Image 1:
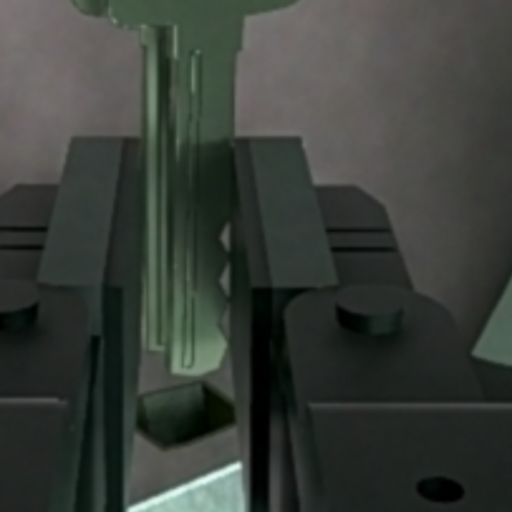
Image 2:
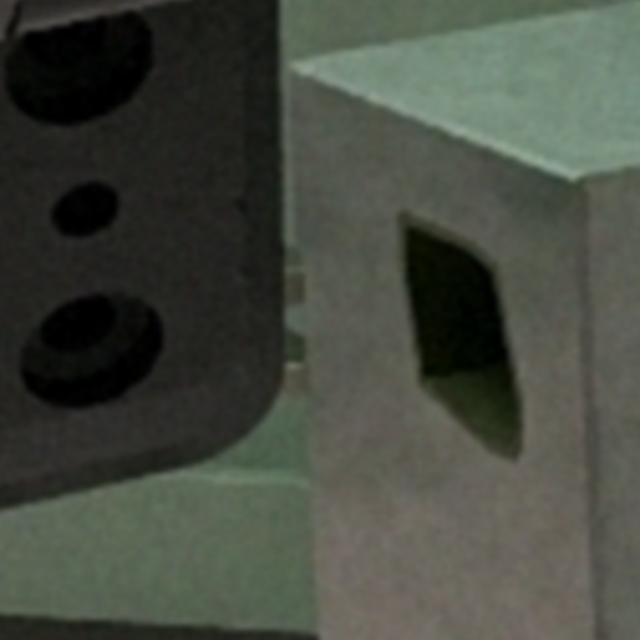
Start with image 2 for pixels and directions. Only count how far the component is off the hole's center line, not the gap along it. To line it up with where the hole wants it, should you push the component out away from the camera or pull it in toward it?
Push out
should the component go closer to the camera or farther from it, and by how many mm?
farther from the camera, 0.7 mm
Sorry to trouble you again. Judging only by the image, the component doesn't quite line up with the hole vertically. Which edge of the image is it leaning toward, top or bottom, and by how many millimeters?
Top, 2.6 mm
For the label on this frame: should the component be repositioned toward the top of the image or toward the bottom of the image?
Bottom
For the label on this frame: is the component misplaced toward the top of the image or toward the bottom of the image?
Top
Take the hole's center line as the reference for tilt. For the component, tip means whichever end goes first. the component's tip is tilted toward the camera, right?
yes
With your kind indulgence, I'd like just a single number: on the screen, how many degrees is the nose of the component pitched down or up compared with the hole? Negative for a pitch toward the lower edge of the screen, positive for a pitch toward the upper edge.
-6.2°
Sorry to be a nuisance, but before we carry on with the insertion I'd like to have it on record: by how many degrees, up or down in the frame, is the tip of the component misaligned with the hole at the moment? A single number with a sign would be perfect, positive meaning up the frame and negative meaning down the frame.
-6.2°
